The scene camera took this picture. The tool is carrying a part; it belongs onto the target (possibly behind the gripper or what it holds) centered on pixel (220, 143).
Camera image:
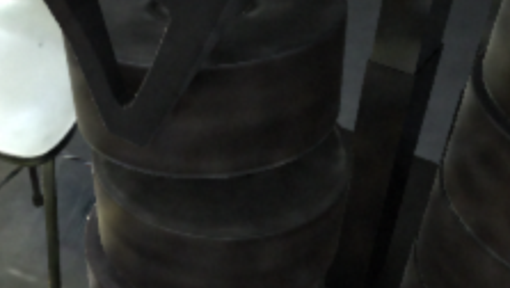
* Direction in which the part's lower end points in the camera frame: [0.08, 0.85, 0.53]
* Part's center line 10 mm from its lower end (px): [204, 80]
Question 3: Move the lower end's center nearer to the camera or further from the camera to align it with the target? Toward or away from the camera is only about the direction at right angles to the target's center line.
Nearer
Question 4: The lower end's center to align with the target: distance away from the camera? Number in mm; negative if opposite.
-9.6
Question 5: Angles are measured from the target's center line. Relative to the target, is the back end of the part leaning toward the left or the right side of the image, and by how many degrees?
Toward the left side, 3.2 degrees
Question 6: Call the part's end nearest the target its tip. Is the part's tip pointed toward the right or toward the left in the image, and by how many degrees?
Toward the right, 3.2°
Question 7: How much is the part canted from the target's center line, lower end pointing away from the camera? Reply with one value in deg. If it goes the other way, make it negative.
-5.2
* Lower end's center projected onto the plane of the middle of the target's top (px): [205, 127]
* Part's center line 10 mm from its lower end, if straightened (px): [206, 82]
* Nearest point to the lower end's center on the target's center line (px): [221, 119]
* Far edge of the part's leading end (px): [208, 50]
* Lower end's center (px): [205, 104]
